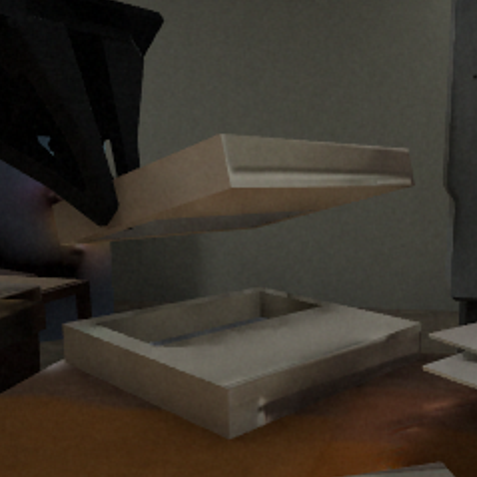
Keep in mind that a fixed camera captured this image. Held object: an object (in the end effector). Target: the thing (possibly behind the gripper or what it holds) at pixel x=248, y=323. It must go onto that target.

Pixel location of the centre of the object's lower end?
(246, 214)
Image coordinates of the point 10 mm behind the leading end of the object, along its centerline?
(242, 193)
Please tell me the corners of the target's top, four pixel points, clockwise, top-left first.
(61, 323), (260, 286), (422, 322), (227, 389)
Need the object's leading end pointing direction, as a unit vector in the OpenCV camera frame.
[0.19, 0.98, 0.03]
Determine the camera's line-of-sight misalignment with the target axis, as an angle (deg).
74.6
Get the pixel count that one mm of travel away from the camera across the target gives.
0.6
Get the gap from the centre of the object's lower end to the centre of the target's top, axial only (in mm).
51.5
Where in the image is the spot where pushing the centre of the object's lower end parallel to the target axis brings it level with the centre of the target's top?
(248, 318)
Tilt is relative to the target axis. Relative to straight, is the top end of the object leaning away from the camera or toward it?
It leans 11.8 degrees away from the camera.
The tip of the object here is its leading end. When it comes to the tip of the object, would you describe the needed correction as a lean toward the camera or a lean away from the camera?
Away
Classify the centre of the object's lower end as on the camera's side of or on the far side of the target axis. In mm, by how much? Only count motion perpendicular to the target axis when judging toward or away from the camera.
Hard to tell from this view: probably between 3.0 mm to the far side and 18.0 mm to the far side. I'd look again from closer, or from another side.
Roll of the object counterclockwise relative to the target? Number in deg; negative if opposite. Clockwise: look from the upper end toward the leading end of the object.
3.2
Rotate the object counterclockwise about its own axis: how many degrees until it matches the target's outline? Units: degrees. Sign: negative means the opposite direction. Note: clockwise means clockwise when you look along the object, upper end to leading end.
-3.2
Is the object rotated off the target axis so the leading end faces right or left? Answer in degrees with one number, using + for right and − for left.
10.2
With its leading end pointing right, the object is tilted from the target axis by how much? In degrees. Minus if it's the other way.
10.2
